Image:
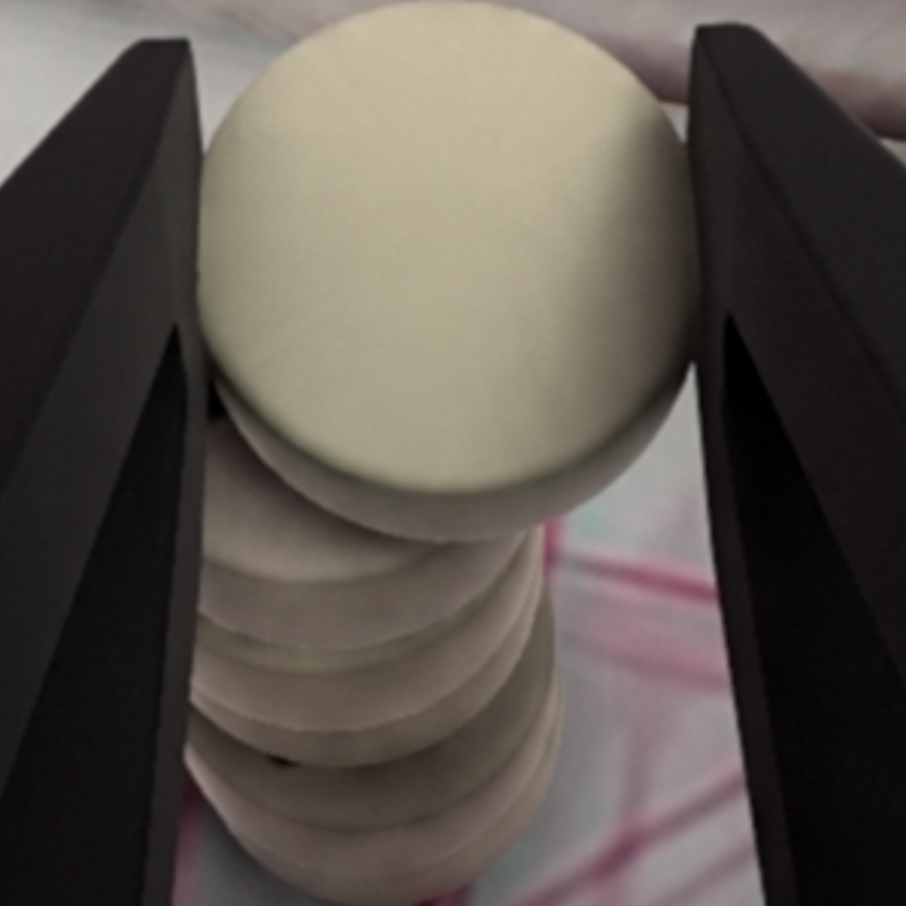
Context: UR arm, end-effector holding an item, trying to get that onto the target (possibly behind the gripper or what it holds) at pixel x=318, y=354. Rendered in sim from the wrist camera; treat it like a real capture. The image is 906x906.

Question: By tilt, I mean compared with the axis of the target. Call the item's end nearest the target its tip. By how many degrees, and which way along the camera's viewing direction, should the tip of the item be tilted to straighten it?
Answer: 10° toward the camera
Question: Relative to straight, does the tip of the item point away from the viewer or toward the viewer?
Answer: away
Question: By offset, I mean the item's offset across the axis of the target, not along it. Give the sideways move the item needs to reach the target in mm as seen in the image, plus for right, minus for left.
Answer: -7.2 mm
